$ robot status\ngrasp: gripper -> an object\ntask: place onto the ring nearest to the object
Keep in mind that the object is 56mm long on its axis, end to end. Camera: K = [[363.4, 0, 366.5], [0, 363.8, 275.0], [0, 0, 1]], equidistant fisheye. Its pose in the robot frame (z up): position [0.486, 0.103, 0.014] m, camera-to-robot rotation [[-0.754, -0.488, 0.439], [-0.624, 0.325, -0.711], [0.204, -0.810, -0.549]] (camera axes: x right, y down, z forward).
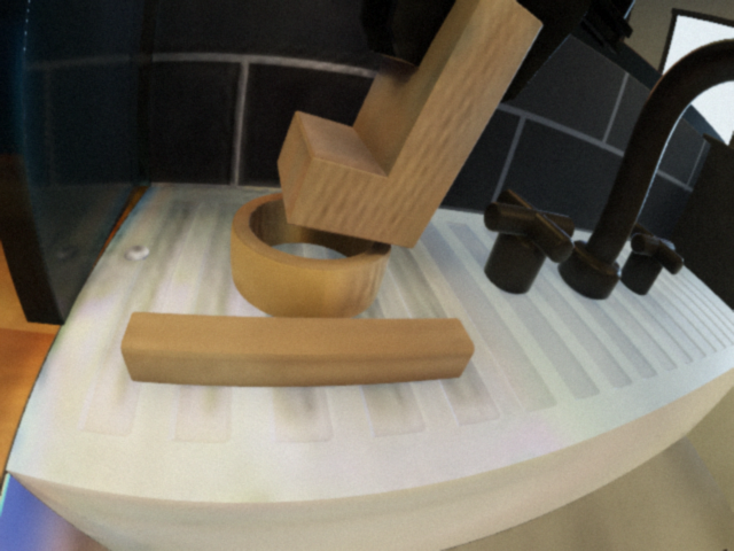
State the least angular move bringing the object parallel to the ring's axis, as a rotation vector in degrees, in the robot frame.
[-6, 11, 0]
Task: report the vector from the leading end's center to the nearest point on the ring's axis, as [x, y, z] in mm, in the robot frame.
[4.7, 3.2, 0.0]
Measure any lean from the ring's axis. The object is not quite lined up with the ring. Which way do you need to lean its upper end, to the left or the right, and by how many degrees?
To the left, 12°
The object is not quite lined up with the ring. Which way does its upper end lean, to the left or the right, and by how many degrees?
To the right, 12°
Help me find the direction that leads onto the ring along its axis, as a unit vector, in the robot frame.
[0.00, 0.00, -1.00]
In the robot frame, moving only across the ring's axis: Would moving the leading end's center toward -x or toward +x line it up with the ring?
+x
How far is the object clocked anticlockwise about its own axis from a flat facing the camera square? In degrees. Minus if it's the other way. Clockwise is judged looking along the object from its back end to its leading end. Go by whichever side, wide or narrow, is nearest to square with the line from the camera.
24
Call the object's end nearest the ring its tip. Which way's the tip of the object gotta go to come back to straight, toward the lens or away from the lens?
Toward
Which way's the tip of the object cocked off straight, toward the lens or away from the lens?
Away
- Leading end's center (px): (340, 203)
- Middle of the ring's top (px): (313, 224)
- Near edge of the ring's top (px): (303, 269)
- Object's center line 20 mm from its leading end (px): (375, 127)
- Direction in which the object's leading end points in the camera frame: [-0.40, 0.73, 0.55]
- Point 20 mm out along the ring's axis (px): (325, 146)
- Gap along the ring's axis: 7.2 mm
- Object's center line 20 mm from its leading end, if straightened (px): (357, 120)
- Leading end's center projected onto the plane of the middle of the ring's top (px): (335, 229)
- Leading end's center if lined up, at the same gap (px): (317, 198)
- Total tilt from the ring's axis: 12°
